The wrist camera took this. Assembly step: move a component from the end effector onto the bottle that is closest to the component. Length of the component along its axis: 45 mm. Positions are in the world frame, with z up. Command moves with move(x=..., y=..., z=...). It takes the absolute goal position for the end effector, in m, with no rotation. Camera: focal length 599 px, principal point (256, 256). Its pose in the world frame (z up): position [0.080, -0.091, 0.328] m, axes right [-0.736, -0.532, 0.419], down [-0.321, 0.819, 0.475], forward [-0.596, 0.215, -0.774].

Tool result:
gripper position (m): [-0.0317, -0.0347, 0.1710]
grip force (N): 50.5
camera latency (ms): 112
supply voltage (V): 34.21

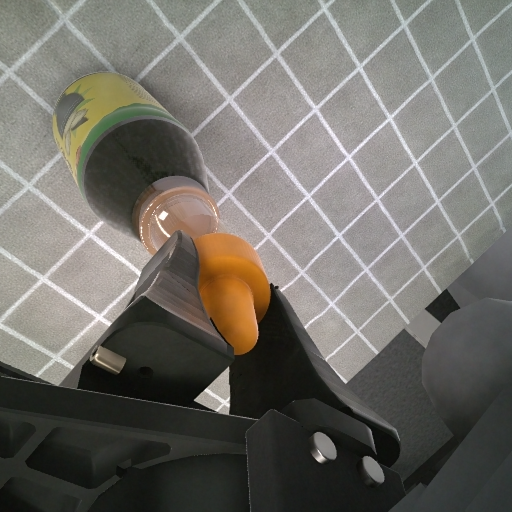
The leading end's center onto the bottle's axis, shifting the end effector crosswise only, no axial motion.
move(x=-0.0296, y=-0.0363, z=0.1710)
